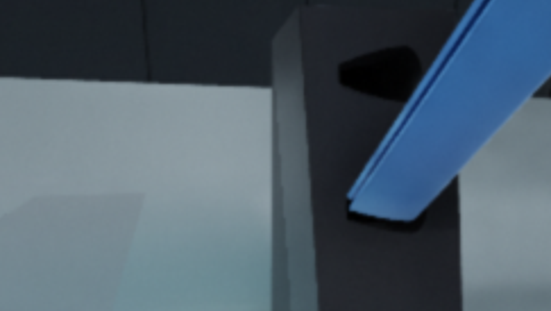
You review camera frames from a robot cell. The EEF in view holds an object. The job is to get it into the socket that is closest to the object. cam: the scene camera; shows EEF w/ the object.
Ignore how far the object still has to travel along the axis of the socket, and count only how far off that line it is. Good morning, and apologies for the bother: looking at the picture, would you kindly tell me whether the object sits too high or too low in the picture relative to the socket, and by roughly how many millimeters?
Too high, by 1.6 mm

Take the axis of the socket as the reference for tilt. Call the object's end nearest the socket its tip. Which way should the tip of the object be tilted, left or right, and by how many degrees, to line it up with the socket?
Right, 3 degrees

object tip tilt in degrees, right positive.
-3

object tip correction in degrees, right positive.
3

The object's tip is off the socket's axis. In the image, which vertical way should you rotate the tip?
Up

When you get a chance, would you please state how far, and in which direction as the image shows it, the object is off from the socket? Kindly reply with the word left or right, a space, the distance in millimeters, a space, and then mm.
left 2.1 mm

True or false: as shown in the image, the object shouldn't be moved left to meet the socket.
True
